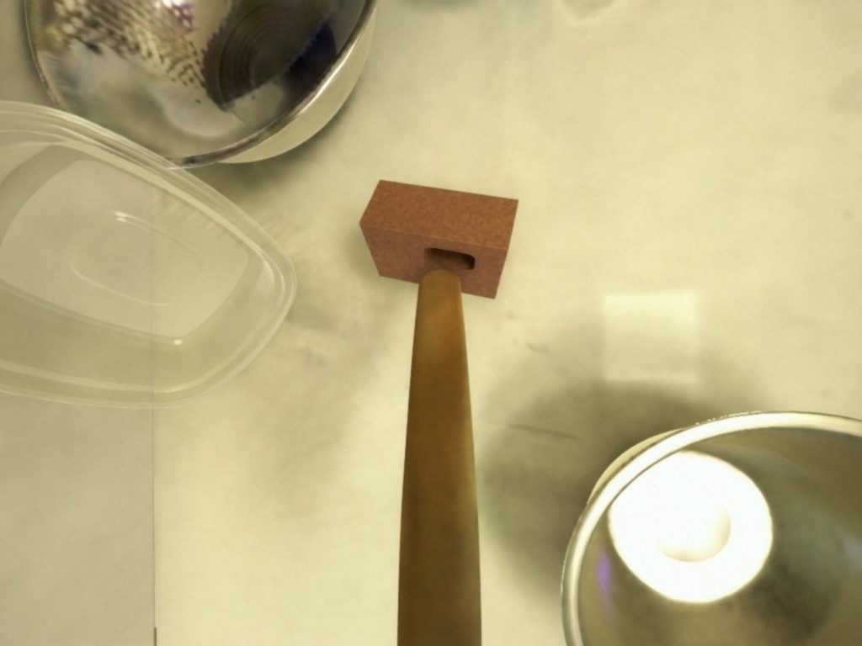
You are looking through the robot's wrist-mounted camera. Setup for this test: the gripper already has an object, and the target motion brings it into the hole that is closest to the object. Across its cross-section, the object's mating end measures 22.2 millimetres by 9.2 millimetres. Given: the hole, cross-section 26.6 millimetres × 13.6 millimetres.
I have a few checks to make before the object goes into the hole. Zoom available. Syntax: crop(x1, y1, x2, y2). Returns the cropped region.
crop(350, 220, 580, 450)
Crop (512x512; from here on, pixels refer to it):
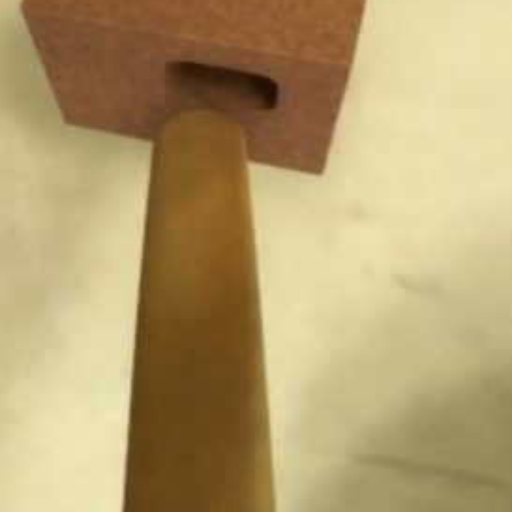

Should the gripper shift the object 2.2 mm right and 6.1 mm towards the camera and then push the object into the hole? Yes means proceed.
No. Tilt the object's rear end 12° left and 14° away from the camera, pivoting on its leading end. Turn it 2° clockwise, as seen from its rear end. Then make that move, and slide it straight in.

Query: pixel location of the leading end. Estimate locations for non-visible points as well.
[199, 123]

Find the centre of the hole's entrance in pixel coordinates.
[220, 85]

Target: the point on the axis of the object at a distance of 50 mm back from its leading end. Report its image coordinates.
[199, 309]

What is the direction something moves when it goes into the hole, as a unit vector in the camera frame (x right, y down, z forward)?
[0.27, -0.88, 0.39]

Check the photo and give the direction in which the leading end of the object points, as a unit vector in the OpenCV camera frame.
[0.02, -0.81, 0.59]

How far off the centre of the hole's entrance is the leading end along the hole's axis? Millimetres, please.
7.7 mm

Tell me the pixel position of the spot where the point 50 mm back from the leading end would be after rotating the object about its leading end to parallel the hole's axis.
[137, 321]

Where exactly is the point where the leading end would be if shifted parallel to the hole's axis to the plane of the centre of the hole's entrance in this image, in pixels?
[207, 97]

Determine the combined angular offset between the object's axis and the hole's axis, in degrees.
19°

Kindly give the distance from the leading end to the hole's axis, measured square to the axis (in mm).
6.5 mm
